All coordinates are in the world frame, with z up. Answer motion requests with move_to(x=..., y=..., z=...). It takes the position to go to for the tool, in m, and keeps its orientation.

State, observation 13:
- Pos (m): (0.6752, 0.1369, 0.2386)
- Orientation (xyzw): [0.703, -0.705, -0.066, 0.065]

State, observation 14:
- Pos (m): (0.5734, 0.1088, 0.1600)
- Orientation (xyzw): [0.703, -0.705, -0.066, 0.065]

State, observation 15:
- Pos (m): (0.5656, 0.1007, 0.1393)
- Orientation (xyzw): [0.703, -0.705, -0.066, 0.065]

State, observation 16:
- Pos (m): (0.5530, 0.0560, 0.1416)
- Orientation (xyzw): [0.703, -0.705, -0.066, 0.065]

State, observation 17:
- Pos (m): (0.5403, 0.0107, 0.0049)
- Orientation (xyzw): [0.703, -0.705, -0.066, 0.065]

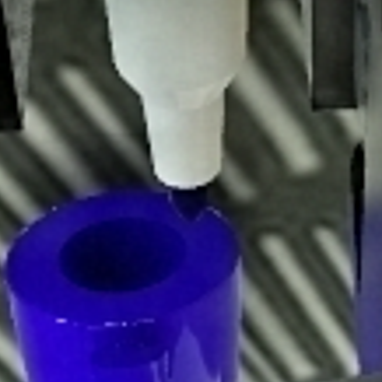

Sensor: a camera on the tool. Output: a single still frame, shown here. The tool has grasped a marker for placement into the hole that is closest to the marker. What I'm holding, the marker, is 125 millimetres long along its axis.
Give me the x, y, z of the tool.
(0.5403, 0.0107, 0.0049)

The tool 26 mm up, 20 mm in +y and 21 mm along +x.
move_to(x=0.5613, y=0.0307, z=0.0309)
